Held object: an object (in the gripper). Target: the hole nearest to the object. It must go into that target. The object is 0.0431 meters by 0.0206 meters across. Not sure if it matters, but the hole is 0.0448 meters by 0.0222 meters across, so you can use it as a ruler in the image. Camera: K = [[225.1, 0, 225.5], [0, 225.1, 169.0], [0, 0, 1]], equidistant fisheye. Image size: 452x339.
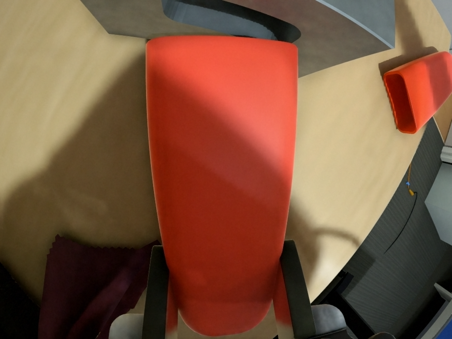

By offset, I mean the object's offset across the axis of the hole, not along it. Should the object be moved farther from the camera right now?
Yes
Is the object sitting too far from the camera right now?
No
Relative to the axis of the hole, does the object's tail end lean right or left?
right
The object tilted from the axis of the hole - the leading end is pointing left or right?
left
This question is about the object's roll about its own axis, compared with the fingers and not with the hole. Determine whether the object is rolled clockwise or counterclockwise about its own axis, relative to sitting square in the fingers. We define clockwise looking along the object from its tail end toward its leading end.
clockwise
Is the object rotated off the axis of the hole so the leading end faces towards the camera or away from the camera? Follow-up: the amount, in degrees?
towards, 5.7°
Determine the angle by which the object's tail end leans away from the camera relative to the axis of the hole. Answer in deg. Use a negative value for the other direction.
5.7
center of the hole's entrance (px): (229, 20)
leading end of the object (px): (222, 46)
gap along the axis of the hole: 11.1 mm
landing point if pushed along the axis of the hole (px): (230, 15)
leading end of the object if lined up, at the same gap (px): (221, 49)
